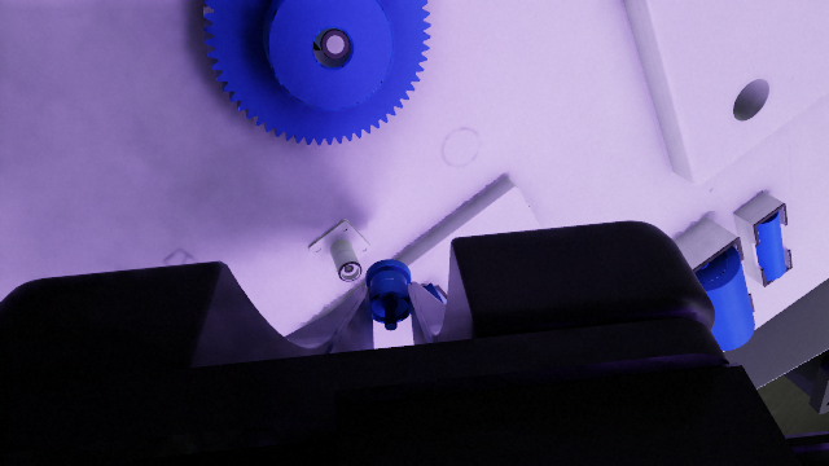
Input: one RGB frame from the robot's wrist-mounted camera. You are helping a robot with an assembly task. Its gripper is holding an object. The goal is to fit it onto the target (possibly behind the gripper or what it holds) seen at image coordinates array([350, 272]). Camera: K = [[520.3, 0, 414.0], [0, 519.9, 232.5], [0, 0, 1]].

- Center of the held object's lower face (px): (388, 275)
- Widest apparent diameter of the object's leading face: 46 px
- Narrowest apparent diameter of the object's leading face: 34 px
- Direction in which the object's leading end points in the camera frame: [-0.07, -0.60, 0.80]
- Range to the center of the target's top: 18.1 cm
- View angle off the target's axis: 38°
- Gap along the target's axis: 0.013 m
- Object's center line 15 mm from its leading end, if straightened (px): (402, 304)
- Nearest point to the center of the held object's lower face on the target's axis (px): (360, 296)
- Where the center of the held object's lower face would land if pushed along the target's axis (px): (376, 253)
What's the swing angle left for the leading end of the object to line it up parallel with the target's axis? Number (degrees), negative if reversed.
15
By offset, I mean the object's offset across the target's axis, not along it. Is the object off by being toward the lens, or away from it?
Toward the lens, 3 mm.
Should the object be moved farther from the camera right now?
Yes
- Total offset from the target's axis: 0.011 m
